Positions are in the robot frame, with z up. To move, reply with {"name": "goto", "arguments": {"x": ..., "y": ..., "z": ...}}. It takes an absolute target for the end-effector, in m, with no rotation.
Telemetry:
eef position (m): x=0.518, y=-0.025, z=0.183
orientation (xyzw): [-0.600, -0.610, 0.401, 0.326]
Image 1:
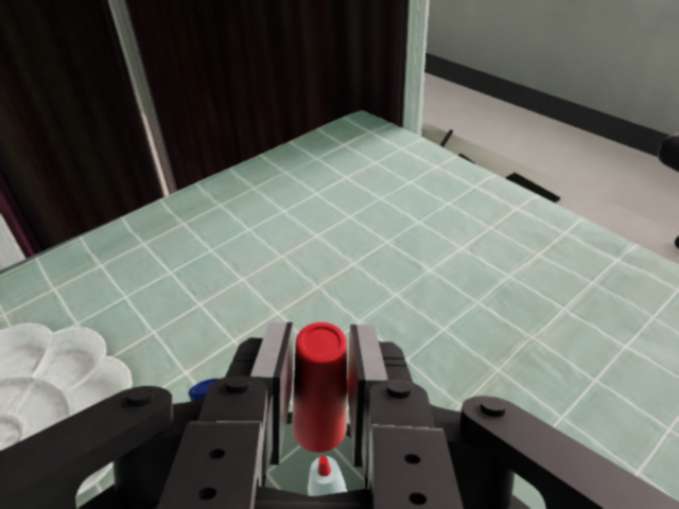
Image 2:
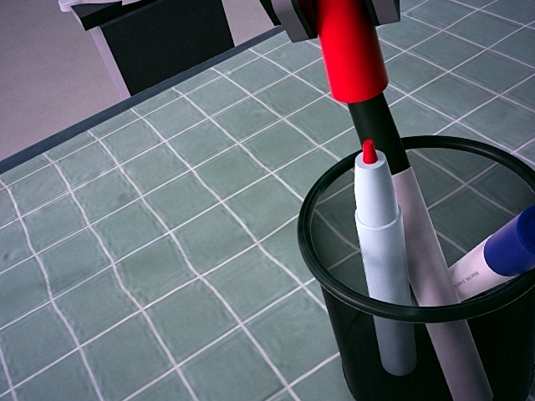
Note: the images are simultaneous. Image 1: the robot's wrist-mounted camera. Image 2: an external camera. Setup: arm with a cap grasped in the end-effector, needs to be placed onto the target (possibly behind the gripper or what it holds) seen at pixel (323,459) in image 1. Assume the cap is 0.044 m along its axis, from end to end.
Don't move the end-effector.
{"name": "goto", "arguments": {"x": 0.518, "y": -0.025, "z": 0.183}}

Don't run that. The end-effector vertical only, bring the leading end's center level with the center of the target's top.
{"name": "goto", "arguments": {"x": 0.518, "y": -0.025, "z": 0.162}}
